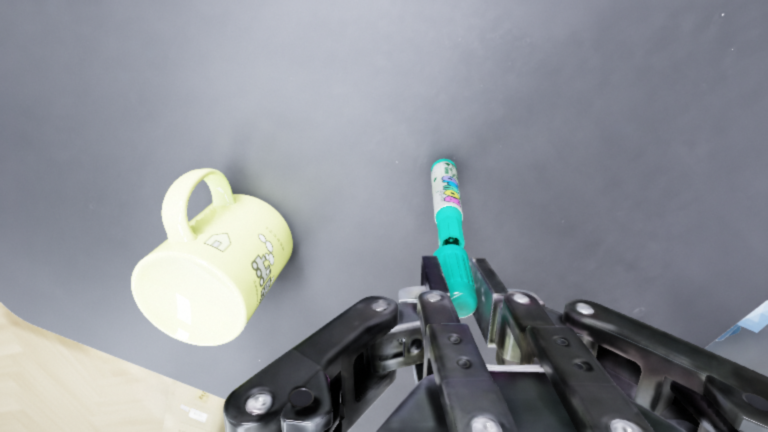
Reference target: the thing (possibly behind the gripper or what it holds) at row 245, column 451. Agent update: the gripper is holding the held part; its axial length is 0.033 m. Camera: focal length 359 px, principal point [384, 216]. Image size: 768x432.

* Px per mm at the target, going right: 2.0
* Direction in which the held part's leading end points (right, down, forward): [0.03, -0.49, 0.87]
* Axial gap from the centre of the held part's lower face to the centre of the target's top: 12.7 mm
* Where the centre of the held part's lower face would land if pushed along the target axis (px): [448, 245]
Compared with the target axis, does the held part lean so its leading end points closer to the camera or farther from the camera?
Closer
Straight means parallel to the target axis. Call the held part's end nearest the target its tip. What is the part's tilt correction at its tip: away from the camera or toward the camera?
The tip needs 3° away from the camera.
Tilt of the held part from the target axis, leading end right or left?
Left
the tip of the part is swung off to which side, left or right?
left
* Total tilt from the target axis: 5°
